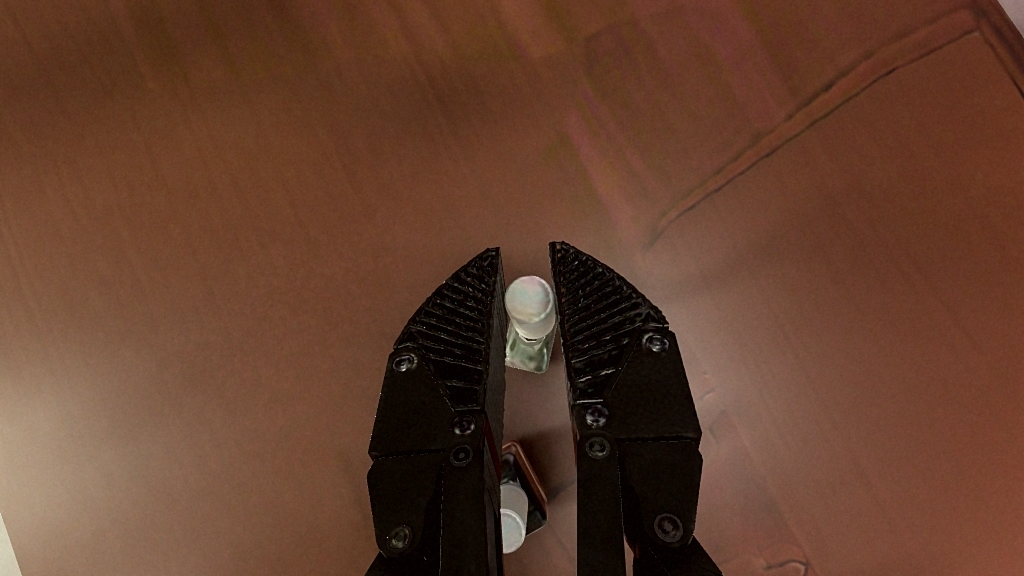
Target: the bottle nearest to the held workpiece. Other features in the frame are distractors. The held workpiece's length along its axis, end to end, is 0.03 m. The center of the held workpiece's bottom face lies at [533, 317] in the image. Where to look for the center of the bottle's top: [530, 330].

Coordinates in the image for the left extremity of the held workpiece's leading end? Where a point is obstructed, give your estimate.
[512, 318]

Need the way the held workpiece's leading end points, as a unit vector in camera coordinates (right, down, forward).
[0.10, 0.27, 0.96]

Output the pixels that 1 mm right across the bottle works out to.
2.6

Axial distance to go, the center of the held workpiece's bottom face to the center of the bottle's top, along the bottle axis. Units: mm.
Unclear when looking along the axis: roughly 0 to 19 mm. A look from the side would settle it.

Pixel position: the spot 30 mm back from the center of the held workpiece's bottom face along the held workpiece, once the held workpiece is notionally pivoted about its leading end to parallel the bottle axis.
[532, 314]

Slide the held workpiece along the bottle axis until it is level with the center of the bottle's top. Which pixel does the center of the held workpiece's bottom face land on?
[533, 318]

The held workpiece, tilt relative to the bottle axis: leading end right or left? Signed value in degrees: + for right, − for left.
2

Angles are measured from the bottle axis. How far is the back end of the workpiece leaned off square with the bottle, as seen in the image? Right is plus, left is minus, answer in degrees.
-2°

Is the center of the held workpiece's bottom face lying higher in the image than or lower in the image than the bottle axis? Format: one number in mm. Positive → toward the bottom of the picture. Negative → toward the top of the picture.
-4.9

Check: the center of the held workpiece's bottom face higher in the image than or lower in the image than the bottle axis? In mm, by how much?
higher, 4.9 mm

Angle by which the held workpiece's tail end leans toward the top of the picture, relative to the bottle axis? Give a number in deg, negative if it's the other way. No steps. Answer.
10

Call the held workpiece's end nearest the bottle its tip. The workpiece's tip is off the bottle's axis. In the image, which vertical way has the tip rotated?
Down
